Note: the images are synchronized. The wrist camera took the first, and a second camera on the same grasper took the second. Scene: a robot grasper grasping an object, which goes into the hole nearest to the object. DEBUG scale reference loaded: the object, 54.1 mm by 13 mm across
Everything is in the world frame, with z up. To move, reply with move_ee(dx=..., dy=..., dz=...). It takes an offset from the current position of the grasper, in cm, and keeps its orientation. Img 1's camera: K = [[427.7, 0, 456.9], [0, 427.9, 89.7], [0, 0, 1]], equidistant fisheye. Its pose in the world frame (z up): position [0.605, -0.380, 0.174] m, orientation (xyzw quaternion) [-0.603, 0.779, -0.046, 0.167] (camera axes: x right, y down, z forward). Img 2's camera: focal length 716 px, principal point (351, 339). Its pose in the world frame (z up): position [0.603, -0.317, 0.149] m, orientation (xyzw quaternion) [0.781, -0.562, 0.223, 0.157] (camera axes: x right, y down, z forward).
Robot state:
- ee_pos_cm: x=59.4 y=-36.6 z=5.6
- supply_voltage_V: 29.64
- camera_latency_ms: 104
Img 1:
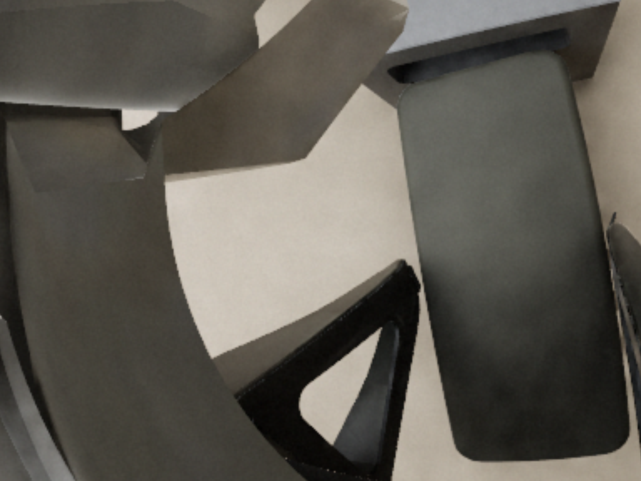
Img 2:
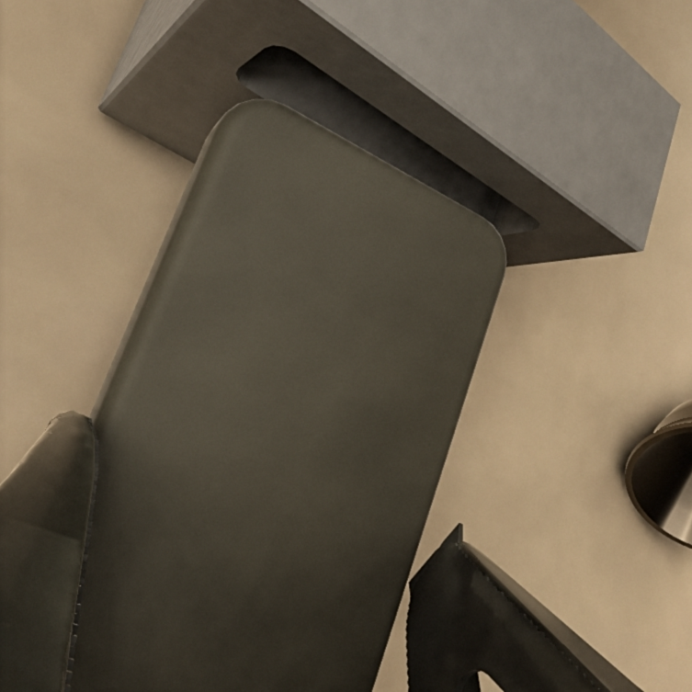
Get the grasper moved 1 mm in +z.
move_ee(dx=0.0, dy=0.0, dz=0.1)
